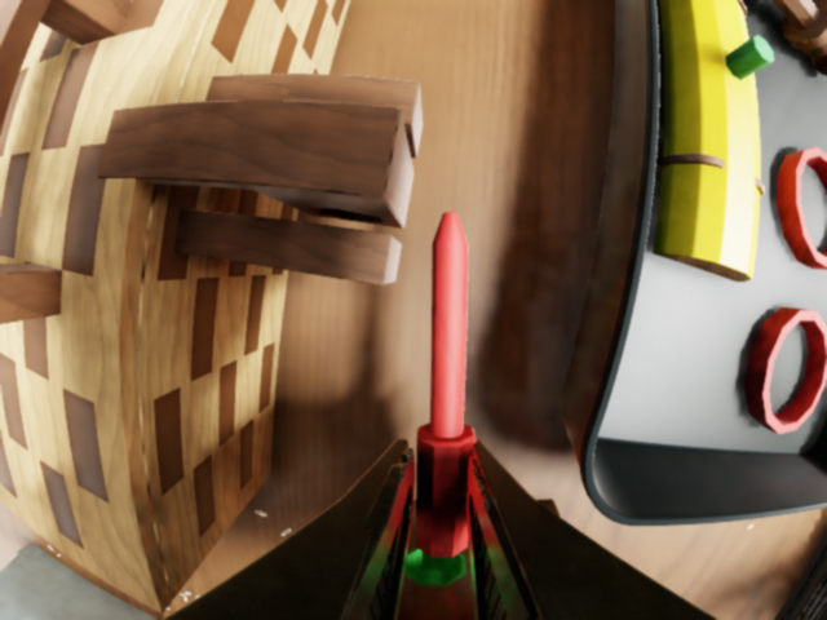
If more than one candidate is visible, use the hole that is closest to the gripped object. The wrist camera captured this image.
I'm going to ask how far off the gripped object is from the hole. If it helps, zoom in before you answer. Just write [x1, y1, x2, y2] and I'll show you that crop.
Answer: [320, 370, 570, 620]
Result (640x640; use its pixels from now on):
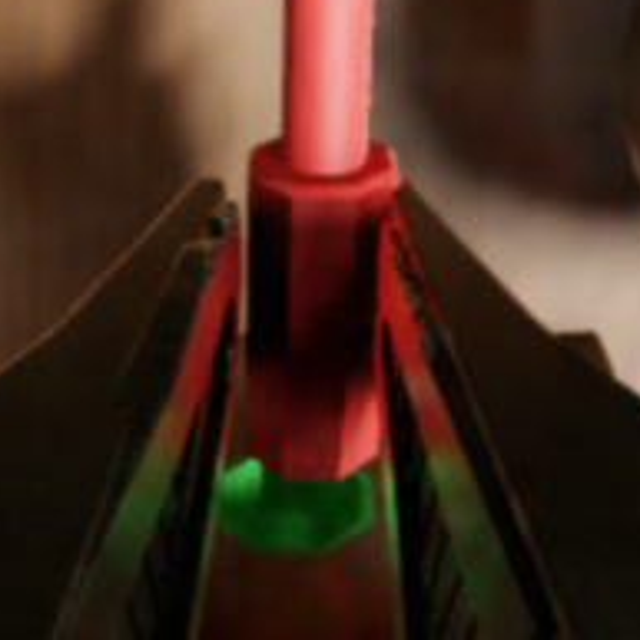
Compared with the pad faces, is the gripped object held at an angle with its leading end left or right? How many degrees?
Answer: left, 0.8°
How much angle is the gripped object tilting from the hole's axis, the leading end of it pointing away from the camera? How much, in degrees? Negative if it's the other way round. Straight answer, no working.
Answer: 1.2
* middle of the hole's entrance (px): [290, 497]
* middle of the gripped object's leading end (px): [310, 442]
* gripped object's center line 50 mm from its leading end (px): [327, 16]
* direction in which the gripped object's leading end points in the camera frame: [0.00, 0.99, 0.12]
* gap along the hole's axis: 7.2 mm
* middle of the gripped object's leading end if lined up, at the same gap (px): [293, 452]
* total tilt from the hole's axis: 1.5°
